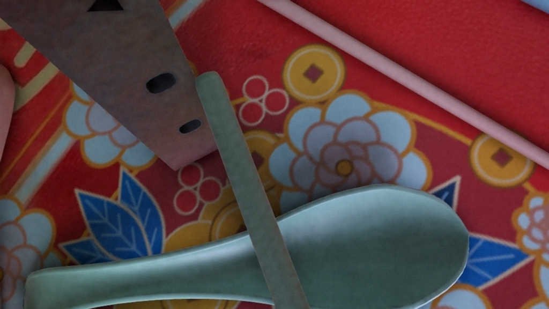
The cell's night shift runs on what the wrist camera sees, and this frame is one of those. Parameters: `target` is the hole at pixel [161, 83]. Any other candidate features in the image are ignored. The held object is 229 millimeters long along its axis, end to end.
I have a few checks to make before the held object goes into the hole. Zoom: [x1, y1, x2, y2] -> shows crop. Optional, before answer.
[100, 0, 300, 200]
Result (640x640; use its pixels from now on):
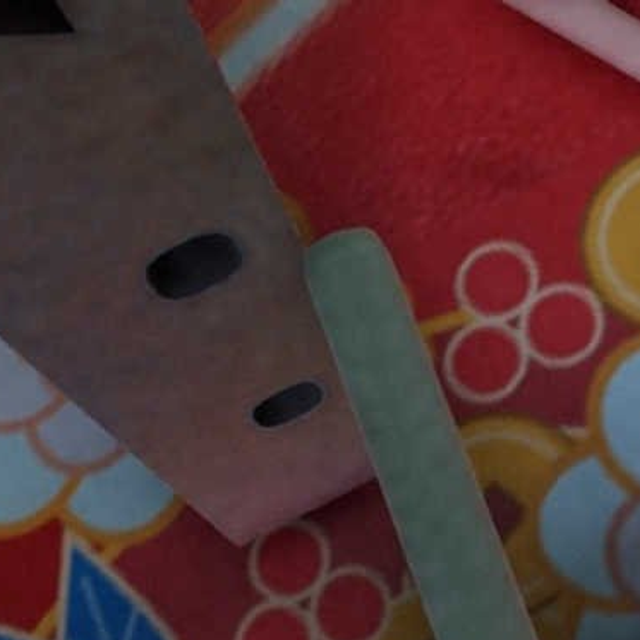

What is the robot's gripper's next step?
Swing the held object's tail end 7 deg right and 2 deg to the near side, pivoting on its leading end. Move the held object 10 mm left and 1 mm to the far side. Then guide it straight in.

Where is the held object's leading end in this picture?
[338, 240]

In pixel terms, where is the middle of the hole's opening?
[194, 267]

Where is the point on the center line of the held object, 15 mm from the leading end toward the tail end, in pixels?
[410, 433]

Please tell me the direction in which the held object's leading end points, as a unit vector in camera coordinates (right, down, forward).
[-0.36, -0.90, 0.24]

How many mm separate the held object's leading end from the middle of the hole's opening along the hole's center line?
4 mm

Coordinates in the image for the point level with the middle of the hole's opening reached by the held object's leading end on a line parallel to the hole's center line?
[315, 197]

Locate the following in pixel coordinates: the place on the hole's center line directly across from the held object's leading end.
[216, 311]

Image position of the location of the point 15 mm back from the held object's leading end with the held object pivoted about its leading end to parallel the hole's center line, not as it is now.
[434, 418]
